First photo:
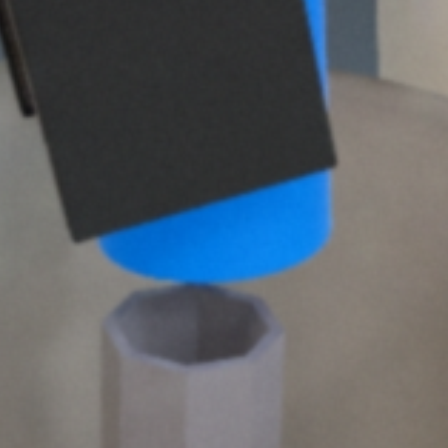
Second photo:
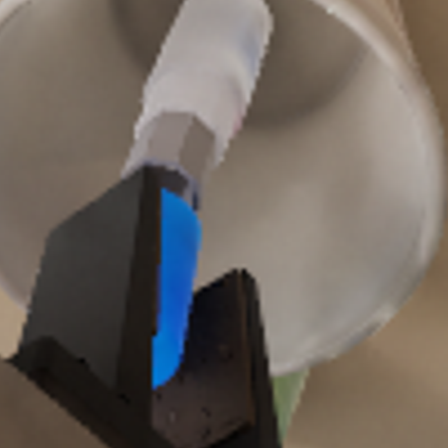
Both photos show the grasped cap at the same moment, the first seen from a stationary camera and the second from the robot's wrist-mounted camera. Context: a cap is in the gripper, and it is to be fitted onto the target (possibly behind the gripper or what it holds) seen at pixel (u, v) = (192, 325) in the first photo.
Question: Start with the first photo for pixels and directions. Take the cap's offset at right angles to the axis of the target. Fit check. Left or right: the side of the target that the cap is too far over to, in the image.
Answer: Right
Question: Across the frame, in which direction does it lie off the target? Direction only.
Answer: right
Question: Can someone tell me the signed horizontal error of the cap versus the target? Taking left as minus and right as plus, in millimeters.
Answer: +2.0 mm
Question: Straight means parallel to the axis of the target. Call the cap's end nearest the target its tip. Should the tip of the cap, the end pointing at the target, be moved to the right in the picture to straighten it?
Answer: No
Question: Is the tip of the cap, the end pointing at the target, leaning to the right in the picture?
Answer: Yes
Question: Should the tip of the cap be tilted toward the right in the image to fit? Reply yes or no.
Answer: no
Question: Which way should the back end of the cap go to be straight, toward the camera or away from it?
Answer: Toward the camera, by 3°.
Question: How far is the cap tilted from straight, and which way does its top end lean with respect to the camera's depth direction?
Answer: 3 degrees, top end away from the camera
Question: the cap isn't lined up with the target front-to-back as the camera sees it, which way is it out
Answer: back, away from the camera
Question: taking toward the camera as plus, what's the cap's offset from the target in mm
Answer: -2.4 mm
